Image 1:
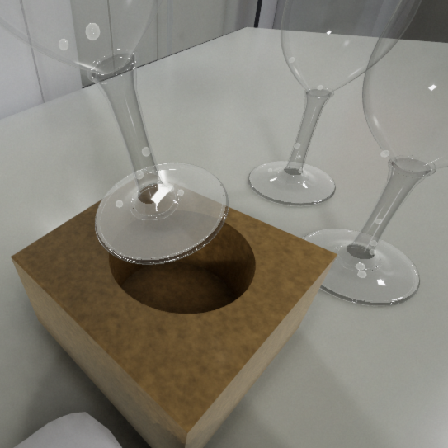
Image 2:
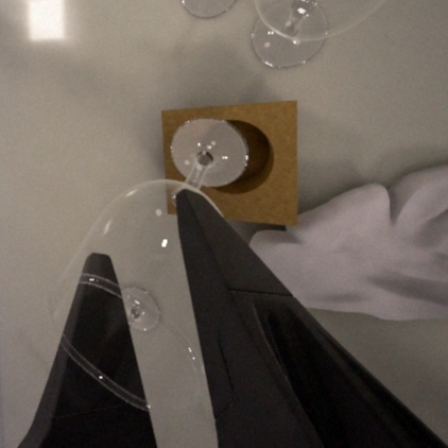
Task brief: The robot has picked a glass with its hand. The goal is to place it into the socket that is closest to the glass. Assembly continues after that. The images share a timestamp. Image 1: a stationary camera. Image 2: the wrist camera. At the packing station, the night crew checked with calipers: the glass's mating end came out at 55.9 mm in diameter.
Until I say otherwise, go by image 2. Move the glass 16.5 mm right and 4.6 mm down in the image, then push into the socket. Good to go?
No. Tilt the glass's rear end 2° right and 15° up in the image, pivoting on its leading end. Then make that move, and push it straight in.
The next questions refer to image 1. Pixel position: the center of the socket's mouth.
(178, 254)
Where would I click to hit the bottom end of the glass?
(157, 211)
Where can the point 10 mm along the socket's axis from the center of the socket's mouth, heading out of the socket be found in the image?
(179, 236)
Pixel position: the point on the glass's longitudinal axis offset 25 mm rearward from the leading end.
(143, 166)
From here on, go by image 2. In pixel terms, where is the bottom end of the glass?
(207, 152)
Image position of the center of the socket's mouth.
(231, 157)
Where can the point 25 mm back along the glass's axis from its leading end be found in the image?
(200, 167)
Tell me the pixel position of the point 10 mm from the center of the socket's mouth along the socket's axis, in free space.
(230, 160)
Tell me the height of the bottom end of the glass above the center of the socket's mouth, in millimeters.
10.7
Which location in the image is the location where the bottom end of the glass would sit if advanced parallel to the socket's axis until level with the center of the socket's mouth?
(209, 150)
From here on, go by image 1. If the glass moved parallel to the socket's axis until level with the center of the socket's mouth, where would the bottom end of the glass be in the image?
(157, 229)
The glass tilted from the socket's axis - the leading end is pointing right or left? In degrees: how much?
12° right
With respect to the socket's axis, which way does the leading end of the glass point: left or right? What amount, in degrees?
12° right
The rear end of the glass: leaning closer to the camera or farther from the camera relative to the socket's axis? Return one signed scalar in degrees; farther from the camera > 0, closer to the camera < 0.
-9
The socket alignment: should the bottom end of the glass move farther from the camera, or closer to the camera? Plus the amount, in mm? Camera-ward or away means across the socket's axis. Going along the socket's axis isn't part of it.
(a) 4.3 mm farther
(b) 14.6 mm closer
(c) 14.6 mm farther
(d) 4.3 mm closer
b
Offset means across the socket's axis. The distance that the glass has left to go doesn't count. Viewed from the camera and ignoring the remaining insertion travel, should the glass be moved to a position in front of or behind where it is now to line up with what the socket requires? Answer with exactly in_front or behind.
in_front
